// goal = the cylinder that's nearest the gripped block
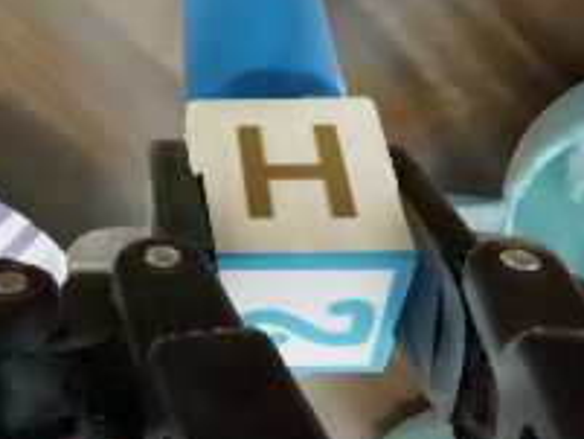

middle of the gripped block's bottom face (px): [271, 157]
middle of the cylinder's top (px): [268, 133]
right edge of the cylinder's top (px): [352, 123]
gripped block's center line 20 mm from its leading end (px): [288, 256]
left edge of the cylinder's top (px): [185, 143]
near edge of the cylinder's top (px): [258, 66]
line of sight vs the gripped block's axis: 49°
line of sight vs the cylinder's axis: 40°
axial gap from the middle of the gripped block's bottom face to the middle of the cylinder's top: 6.2 mm
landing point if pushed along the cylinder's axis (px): [267, 133]
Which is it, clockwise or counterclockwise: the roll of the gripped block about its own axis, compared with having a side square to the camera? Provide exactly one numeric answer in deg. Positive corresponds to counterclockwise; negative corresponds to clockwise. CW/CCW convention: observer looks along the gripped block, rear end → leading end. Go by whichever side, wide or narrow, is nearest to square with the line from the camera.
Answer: -11
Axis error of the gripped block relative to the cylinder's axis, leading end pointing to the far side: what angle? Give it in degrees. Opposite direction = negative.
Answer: -8
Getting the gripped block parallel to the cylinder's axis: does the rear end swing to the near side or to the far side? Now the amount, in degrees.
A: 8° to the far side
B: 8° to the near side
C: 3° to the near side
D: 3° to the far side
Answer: B
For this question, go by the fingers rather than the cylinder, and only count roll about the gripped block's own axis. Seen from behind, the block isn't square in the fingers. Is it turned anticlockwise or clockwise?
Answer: anticlockwise
